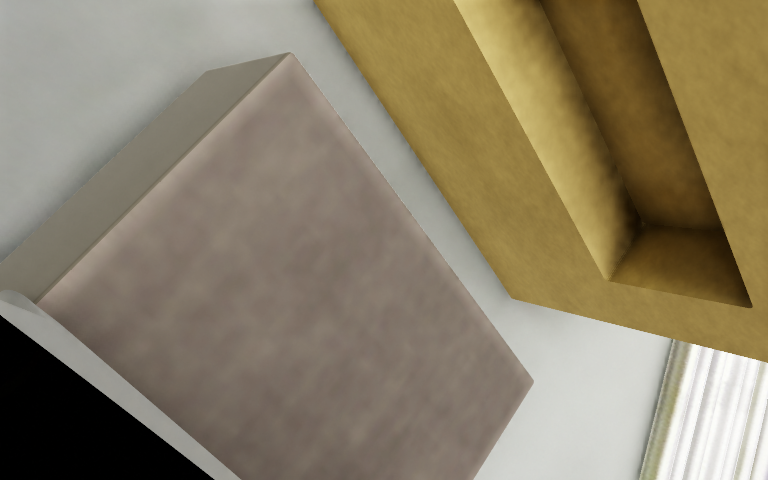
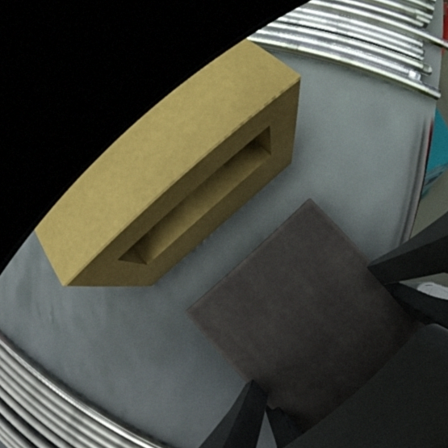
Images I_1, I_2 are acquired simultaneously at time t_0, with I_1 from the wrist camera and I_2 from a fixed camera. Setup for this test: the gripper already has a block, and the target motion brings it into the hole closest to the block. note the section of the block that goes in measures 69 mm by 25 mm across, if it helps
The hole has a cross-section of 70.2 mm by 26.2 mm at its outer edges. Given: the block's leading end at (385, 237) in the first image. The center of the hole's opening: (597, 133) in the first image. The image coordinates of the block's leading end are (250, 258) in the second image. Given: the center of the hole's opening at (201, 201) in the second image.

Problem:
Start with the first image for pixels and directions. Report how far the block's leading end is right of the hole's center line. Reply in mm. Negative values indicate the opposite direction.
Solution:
-15.3

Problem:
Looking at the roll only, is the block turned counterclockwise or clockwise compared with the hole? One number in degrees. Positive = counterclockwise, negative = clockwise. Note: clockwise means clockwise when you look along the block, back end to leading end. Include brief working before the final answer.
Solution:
Across its leading end, its midline runs from (245, 59) to (483, 362)
Matched to the hole, that would run from (244, 59) to (484, 362)
So it's rolled about 0°
Final answer: 0

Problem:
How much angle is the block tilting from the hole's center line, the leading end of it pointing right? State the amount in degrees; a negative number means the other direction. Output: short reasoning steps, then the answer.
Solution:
Leading end at (385, 237)
30 mm back along its center line: (261, 390)
If it were straight, that would be at (258, 388)
The difference has a component of 4.3 px right
At about 7.01 px/mm, that's 4.3 / 7.01 = 0.6 mm
Its back end leans asin(0.6 / 30) = 1° that way, so its leading end points left
Final answer: -1

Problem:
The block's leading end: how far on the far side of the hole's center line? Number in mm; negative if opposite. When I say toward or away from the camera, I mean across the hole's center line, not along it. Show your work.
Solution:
The first image: leading end at (385, 237), hole at (597, 133)
The second image: leading end at (250, 258), hole at (201, 201)
Let g be the gap along the axis, d the offset away from the first image's camera, and s the offset to the right in the first image
s ≈ -15.3 mm
In the first image it looks 30.7 mm out along the axis: 0.78 g + 0.62 d + 0.06 s = 30.7
In the second image it looks -0.3 mm across the axis (right is positive): 0.6 d + 0.8 s = -0.3
Solving: g = 24.7 mm, d = 19.9 mm
Final answer: 19.9
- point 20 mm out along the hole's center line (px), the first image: (523, 234)
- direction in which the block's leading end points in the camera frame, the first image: [0.59, -0.73, 0.35]
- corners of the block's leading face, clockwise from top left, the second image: (183, 311), (309, 196), (303, 211), (198, 307)
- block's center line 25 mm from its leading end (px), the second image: (288, 300)
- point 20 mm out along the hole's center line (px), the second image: (236, 241)
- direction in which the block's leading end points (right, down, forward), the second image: [-0.65, -0.71, 0.28]
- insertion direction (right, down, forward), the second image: [-0.64, -0.72, 0.27]
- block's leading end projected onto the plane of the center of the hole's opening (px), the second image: (213, 216)
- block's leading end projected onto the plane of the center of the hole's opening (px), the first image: (472, 133)

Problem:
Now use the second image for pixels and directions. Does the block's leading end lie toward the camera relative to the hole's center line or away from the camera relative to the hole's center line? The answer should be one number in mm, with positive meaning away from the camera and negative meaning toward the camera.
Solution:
24.9
